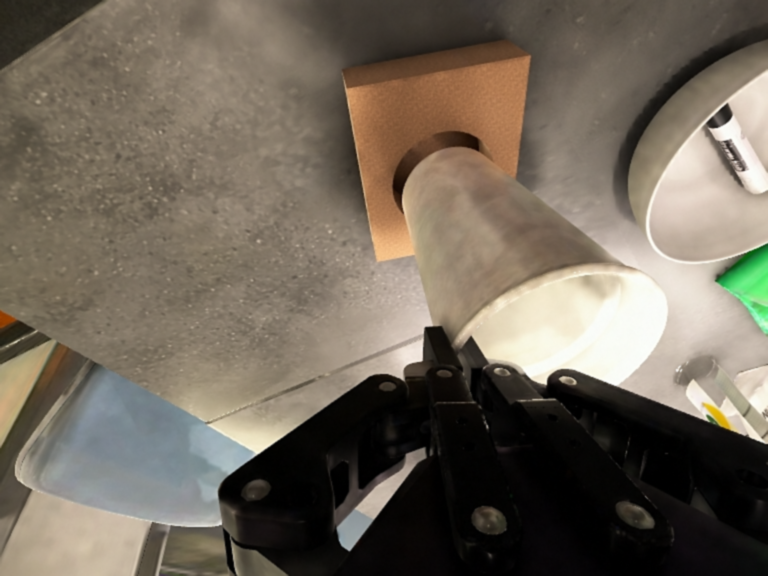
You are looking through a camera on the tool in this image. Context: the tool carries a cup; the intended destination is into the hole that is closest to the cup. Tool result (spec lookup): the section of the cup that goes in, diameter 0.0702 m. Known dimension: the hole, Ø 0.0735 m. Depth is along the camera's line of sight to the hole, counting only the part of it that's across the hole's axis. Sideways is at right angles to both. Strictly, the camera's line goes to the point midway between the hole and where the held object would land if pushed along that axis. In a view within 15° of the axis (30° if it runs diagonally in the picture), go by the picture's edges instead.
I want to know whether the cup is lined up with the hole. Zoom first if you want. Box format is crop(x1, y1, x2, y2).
crop(260, 0, 680, 420)
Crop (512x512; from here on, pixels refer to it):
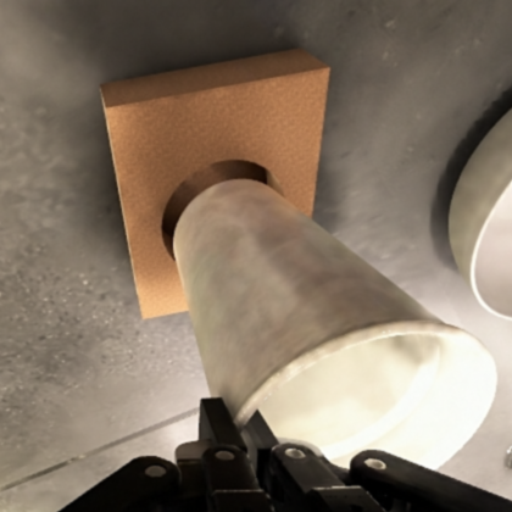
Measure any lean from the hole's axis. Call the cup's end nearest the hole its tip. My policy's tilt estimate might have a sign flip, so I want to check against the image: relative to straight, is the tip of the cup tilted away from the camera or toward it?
The tip is tilted away from the camera.
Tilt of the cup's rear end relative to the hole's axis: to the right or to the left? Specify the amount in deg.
right, 2.9°
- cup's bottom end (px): (229, 235)
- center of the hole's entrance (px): (223, 222)
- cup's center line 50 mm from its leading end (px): (260, 282)
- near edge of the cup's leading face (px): (205, 188)
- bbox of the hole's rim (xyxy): [161, 160, 285, 275]
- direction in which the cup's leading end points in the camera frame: [-0.17, -0.63, 0.76]
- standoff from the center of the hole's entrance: 16.3 mm
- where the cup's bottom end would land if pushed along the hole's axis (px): (222, 221)
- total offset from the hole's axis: 1.1 mm
